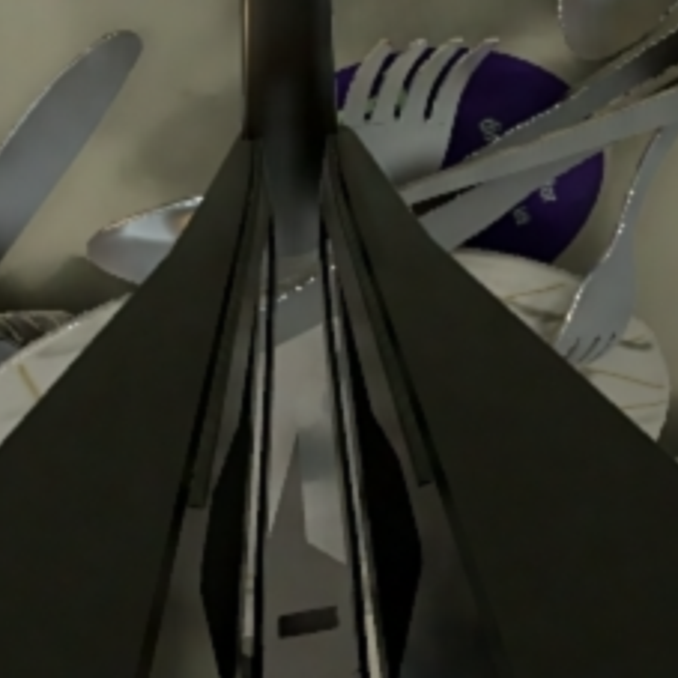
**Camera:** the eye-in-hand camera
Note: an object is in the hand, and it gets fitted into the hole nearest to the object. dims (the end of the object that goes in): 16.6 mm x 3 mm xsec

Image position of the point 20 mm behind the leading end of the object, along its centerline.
[291, 159]

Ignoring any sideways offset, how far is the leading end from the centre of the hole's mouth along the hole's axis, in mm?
Hard to tell from nearly end-on: roughly 152 to 179 mm. A side view would help.

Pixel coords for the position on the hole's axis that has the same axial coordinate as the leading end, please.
[328, 279]

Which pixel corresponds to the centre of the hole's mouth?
[308, 621]

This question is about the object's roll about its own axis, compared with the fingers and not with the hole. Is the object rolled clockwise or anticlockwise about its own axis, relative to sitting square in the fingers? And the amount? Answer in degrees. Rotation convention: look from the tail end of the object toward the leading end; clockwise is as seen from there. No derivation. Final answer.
2 degrees anticlockwise

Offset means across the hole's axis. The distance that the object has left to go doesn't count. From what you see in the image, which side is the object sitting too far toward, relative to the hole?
The left

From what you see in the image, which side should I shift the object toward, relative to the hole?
The right

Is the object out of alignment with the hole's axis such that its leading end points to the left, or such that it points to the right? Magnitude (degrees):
3 degrees right

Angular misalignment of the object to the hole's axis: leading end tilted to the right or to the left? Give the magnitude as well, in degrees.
3 degrees right

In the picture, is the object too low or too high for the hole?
It's too high in the picture.

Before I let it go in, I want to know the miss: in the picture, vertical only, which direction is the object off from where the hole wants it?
Up

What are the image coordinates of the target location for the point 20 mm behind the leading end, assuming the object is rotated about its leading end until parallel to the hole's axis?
[295, 168]

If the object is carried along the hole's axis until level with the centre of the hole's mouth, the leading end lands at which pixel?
[288, 594]

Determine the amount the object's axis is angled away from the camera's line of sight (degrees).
42

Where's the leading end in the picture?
[294, 249]

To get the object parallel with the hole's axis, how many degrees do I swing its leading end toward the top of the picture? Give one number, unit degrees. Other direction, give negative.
+5
